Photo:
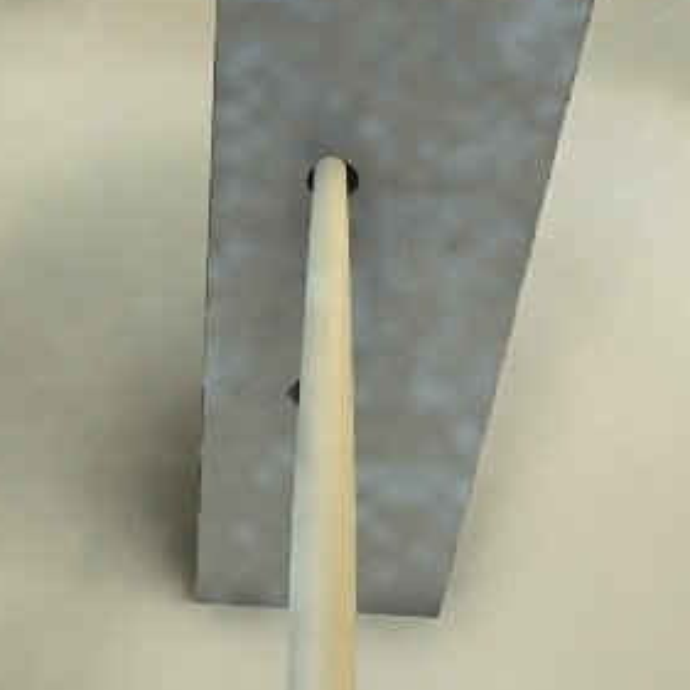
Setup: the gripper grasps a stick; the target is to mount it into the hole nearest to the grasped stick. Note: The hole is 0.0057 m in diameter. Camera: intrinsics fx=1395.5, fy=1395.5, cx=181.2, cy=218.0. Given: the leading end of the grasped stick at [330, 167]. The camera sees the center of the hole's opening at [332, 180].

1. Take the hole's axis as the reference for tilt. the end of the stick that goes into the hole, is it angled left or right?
right
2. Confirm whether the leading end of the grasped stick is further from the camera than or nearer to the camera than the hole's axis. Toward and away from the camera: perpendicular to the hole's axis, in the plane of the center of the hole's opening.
Nearer
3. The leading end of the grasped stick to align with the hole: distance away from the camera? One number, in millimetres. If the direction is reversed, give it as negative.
2
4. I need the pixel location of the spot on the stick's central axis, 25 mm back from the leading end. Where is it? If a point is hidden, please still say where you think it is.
[327, 336]
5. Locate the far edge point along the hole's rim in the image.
[333, 200]
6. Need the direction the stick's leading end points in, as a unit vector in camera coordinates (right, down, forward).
[0.09, -0.66, 0.75]
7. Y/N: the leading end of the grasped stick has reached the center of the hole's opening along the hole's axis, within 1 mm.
Yes
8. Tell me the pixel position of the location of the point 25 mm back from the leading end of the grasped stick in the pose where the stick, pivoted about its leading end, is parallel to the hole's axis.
[334, 338]
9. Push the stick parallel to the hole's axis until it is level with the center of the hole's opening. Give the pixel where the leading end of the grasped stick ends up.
[330, 166]
